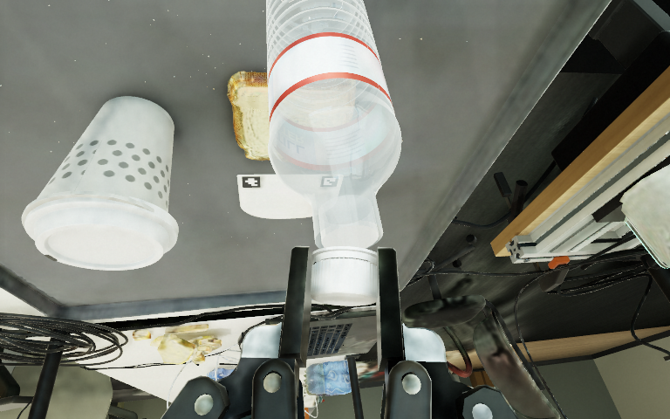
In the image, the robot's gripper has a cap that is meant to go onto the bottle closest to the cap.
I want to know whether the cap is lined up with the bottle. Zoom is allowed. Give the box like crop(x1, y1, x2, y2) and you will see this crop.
crop(260, 170, 400, 310)
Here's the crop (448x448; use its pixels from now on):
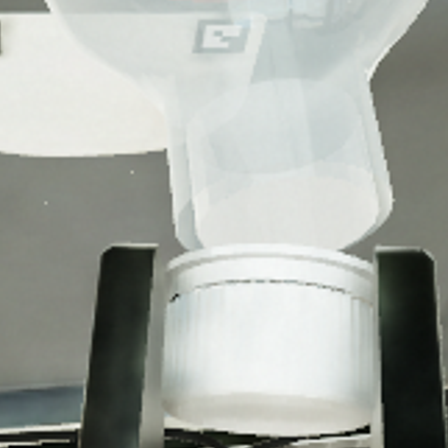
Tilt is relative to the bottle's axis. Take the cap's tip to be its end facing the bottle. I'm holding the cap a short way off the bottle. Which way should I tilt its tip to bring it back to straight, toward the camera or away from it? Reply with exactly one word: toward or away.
away
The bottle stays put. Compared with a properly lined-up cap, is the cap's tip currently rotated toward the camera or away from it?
The tip is rotated 6° toward the camera.
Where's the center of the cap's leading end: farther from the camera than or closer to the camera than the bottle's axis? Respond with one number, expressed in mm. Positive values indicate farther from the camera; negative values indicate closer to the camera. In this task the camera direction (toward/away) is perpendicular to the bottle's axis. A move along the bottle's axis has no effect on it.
3
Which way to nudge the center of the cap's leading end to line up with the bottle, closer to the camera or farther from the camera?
Closer
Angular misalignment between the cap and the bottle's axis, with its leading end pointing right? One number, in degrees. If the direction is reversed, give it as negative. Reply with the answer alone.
10
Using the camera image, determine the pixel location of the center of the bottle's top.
x=288, y=224
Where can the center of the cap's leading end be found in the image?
x=273, y=277
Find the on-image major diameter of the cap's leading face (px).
226 px
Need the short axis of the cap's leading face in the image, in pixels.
71 px
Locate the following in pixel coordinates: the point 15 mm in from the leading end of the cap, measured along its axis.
x=269, y=403
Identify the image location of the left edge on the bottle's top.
x=197, y=238
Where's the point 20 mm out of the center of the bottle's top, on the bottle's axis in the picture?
x=315, y=383
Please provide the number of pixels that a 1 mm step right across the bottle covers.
8.3
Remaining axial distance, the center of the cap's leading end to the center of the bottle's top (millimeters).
5 mm
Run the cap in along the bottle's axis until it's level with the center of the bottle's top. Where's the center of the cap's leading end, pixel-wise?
x=267, y=239
